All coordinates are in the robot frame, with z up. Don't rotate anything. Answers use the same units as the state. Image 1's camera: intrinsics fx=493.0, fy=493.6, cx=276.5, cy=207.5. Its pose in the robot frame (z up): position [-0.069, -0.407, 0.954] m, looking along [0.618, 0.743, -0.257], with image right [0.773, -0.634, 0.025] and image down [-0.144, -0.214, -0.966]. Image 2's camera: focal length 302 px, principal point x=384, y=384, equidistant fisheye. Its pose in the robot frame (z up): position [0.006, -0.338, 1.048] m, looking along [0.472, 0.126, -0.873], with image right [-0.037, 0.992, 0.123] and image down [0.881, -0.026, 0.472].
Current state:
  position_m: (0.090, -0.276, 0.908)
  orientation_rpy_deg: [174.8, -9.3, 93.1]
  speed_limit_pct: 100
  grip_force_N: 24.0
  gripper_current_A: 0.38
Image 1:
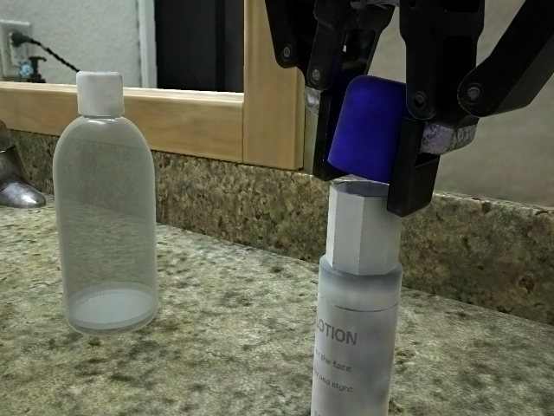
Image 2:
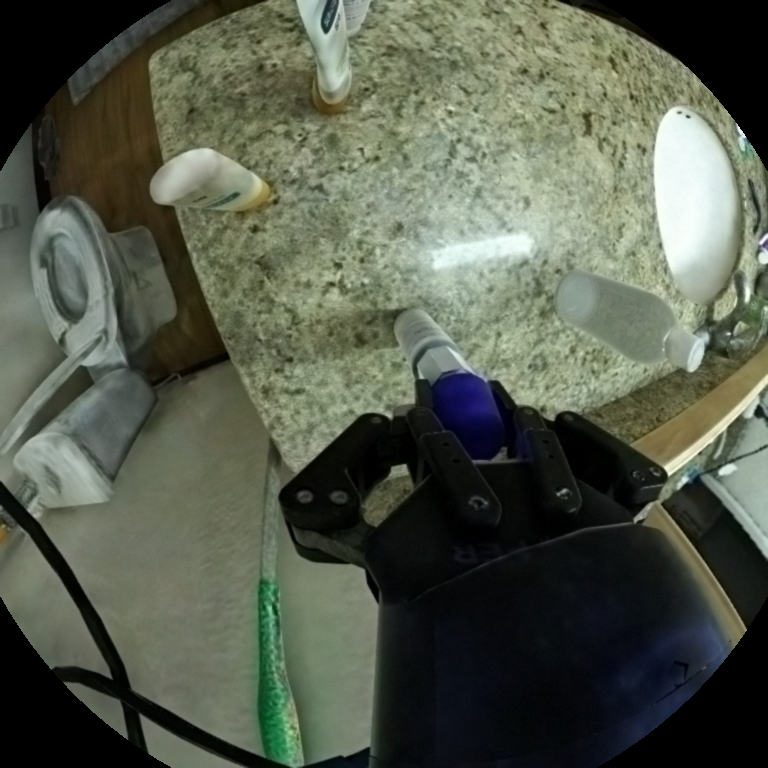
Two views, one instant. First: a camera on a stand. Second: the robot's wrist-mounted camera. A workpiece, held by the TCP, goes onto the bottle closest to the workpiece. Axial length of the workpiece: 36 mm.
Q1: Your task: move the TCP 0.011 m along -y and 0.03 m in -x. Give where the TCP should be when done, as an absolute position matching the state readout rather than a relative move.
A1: (0.060, -0.287, 0.908)
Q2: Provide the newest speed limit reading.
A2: 100%
